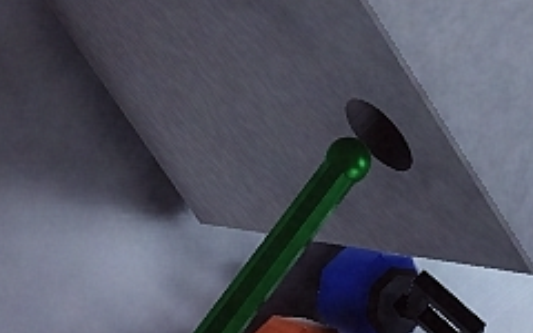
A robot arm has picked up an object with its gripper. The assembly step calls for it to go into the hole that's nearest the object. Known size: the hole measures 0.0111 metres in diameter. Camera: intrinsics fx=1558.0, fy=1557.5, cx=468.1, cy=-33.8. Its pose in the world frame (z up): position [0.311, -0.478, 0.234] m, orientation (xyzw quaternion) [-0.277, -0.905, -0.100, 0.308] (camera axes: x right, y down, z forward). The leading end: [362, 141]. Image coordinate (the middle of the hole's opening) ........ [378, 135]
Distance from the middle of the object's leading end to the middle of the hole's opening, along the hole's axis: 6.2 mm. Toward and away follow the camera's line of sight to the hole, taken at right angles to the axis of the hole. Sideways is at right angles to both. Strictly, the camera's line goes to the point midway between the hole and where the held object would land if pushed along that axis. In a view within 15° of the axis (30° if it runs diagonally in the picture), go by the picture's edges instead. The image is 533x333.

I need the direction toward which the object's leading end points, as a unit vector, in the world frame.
[-0.95, -0.29, 0.15]

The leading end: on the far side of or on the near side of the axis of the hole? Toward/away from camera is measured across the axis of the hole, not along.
Near side

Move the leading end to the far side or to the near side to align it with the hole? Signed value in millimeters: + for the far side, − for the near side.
9.6

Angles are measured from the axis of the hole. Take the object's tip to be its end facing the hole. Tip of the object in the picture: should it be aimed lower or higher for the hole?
lower

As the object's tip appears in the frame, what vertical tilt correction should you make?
Tip tilted down

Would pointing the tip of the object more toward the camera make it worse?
Yes

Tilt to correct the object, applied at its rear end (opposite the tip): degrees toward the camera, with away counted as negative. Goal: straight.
15.6°

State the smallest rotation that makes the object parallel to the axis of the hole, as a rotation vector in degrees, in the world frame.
[0, -9, -17]

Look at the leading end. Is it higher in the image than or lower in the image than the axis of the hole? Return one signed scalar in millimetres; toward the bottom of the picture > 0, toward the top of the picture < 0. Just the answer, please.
-0.7

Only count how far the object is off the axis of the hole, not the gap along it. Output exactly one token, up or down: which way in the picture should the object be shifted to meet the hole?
down

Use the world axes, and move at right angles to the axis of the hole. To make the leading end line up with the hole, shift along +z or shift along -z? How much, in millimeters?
-z, 8.3 mm

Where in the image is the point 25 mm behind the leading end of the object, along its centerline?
[224, 324]

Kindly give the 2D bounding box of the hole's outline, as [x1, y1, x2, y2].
[345, 98, 412, 171]

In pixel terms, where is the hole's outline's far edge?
[364, 147]

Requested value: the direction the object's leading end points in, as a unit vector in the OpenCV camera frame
[0.59, -0.77, 0.25]

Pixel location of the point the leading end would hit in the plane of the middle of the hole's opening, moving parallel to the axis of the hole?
[399, 108]

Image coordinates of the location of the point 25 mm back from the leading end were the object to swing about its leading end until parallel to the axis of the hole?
[198, 288]
